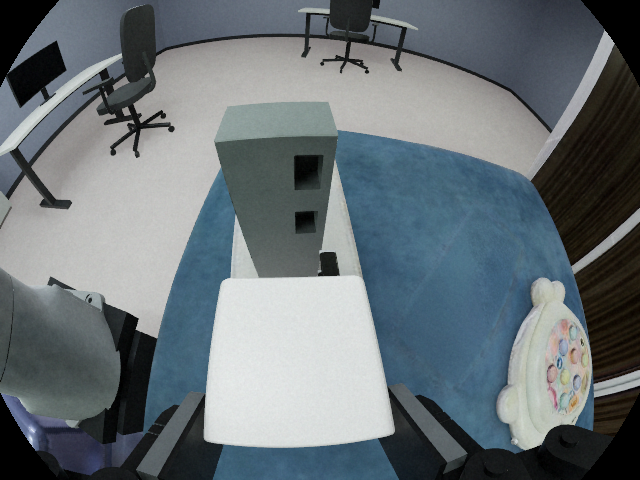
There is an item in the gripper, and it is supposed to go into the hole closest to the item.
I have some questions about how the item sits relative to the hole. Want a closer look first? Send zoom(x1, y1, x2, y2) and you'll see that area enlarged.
zoom(200, 100, 460, 360)
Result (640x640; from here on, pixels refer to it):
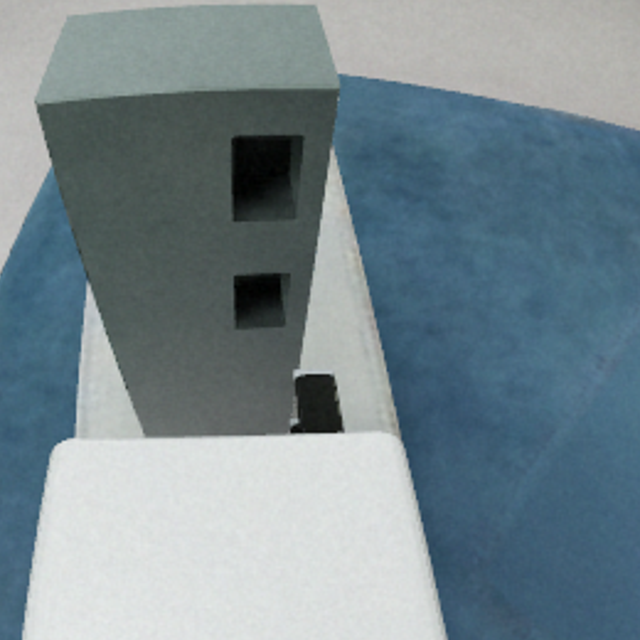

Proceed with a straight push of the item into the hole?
No. Tilt the item's rear end 13 degrees farther from the camera, pivoting on its leading end. Move the item 7 mm left and 8 mm farther from the camera. Then push it straight in.

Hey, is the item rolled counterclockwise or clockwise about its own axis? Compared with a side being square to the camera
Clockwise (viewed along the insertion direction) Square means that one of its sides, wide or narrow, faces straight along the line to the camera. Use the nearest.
clockwise
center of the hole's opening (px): (261, 302)
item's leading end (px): (310, 396)
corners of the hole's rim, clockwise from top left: (233, 275), (290, 272), (285, 327), (235, 329)
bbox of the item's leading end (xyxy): [288, 366, 334, 422]
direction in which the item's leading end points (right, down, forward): [-0.09, -0.71, 0.70]
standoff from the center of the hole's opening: 26 mm
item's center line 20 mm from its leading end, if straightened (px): (325, 509)
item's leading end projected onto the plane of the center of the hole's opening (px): (294, 274)
